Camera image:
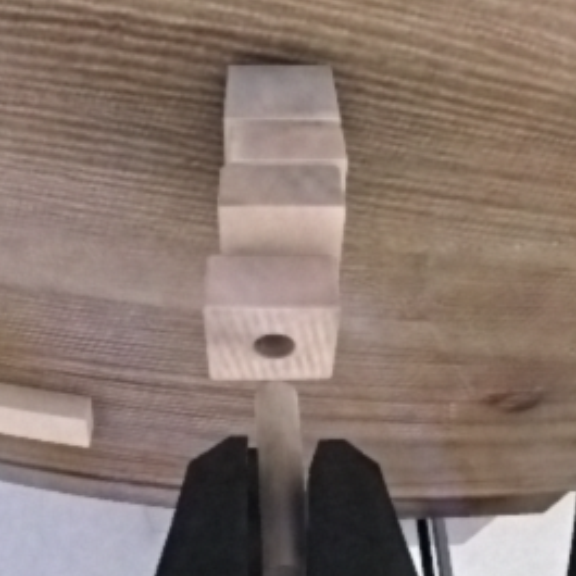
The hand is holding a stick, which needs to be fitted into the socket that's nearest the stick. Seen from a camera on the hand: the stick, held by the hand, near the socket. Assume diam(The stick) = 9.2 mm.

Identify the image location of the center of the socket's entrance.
(274, 347)

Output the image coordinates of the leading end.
(276, 395)

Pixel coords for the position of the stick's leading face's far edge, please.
(276, 409)

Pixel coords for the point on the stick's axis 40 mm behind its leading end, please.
(282, 543)

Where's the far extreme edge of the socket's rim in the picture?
(274, 359)

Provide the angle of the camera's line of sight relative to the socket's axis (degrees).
54.1°

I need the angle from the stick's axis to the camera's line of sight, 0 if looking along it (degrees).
43.0°

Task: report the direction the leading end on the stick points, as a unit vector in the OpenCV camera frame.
[0.00, -0.37, 0.93]

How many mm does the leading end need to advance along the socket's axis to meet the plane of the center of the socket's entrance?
13.1 mm

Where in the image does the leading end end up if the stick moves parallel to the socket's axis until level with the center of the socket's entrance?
(275, 347)

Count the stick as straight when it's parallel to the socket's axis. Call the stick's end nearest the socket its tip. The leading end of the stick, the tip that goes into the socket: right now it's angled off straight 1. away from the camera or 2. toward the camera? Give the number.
1

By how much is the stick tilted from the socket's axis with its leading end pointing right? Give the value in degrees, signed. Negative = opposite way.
-1.1
